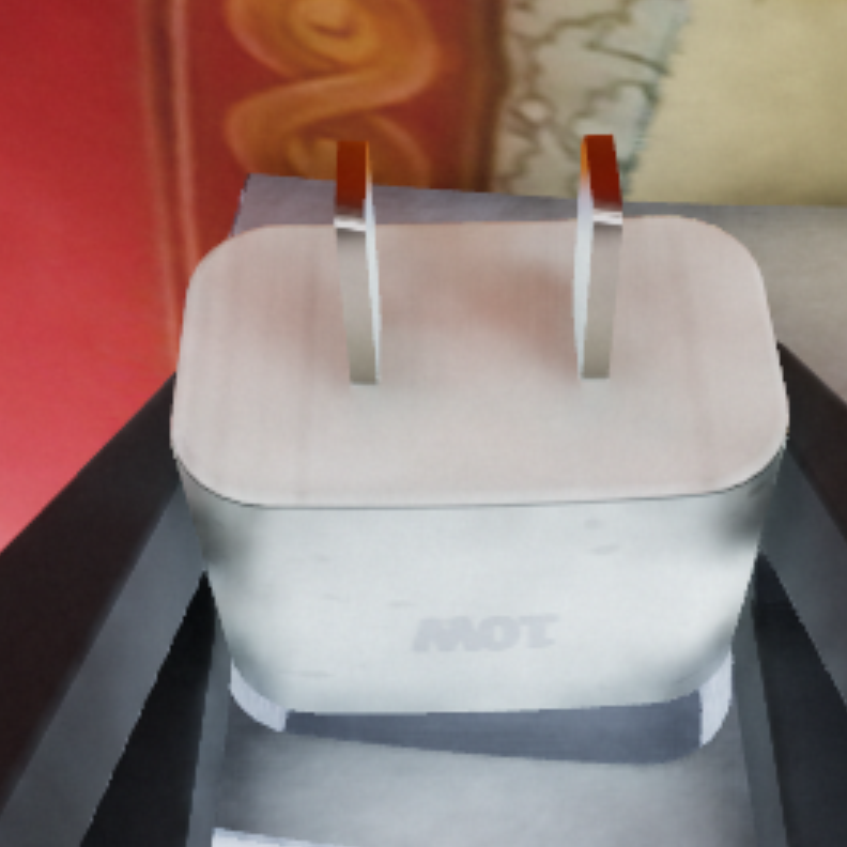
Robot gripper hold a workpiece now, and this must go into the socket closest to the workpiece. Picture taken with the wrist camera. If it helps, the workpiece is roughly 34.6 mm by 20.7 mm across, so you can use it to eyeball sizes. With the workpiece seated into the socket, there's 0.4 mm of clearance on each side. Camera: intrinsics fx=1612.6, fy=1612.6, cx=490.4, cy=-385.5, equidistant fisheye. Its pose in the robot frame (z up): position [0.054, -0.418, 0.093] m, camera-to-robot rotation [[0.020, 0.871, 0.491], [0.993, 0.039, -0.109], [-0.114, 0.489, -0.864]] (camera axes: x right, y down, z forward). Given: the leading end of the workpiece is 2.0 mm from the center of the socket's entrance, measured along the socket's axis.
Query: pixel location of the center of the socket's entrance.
(482, 620)
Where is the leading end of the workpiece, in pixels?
(479, 590)
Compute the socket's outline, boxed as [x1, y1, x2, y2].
[227, 482, 732, 765]
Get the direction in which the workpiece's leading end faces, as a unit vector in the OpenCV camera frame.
[0.00, 0.88, 0.47]
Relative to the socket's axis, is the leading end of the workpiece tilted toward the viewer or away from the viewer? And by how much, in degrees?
Toward, 1°
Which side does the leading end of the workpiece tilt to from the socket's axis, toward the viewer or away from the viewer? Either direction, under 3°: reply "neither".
neither
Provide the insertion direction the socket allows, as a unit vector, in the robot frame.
[1.00, 0.00, 0.00]
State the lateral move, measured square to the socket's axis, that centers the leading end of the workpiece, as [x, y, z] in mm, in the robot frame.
[0.0, 0.4, 1.5]
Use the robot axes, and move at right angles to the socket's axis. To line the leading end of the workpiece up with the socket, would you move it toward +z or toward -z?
+z
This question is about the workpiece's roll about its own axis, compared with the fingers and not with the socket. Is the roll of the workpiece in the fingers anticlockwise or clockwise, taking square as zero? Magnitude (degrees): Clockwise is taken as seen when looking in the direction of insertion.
Anticlockwise, 1°
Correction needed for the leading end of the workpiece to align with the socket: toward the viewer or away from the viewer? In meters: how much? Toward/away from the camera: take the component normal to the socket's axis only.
Toward, 0.0016 m
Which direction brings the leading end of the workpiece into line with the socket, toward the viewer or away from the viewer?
Toward
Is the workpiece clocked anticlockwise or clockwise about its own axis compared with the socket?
Anticlockwise
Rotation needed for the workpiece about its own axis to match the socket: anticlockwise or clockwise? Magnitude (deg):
Clockwise, 8°
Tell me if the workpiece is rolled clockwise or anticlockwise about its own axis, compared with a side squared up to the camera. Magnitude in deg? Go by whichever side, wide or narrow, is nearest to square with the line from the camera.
Anticlockwise, 2°
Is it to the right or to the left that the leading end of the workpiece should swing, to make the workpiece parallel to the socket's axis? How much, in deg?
Right, 1°
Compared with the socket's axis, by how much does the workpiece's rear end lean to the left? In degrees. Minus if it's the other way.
-1
